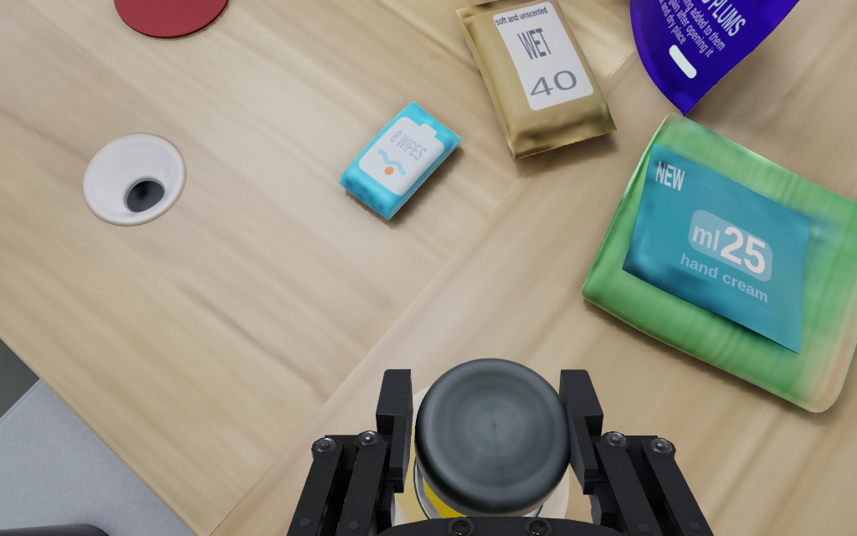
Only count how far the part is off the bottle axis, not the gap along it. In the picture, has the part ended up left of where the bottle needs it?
No

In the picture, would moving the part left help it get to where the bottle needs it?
Yes

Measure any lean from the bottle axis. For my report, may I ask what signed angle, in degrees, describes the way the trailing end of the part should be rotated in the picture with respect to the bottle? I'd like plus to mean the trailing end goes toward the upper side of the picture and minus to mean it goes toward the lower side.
-13.5°

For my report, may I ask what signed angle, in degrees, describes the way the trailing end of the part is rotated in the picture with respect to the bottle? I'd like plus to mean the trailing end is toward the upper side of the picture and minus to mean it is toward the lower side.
+13.5°

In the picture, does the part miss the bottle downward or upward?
It misses upward in the picture.
